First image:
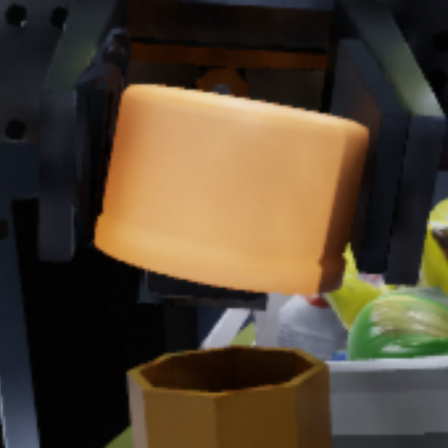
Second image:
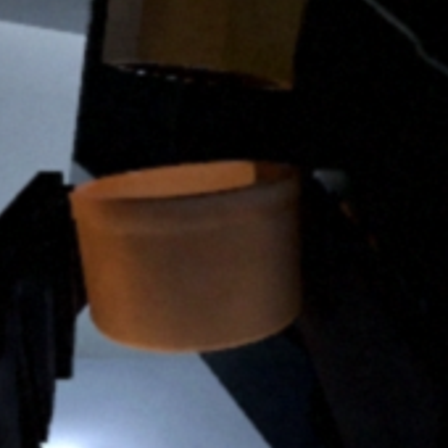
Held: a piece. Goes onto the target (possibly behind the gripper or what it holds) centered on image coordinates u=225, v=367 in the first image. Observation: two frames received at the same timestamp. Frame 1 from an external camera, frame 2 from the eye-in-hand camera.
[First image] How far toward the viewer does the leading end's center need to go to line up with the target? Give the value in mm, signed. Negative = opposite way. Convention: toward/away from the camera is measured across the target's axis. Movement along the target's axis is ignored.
-0.2

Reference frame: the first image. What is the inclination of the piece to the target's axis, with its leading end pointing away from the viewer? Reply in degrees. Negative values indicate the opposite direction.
+1

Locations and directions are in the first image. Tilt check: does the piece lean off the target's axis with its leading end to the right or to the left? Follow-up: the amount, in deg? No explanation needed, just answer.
14° left

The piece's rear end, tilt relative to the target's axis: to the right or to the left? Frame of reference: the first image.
Right

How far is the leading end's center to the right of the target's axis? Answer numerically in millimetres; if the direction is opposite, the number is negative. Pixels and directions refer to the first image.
0.0
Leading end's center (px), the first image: (217, 260)
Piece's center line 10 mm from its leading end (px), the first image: (232, 180)
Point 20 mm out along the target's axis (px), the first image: (214, 210)
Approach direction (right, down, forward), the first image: [0.09, 0.96, 0.27]
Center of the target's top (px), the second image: (197, 76)
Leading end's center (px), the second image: (181, 178)
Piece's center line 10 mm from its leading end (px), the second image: (188, 248)
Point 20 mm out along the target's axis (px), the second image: (174, 222)
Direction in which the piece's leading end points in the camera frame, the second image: [-0.11, -0.98, -0.19]
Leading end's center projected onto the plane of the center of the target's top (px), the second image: (197, 76)
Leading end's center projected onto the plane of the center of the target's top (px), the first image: (225, 368)
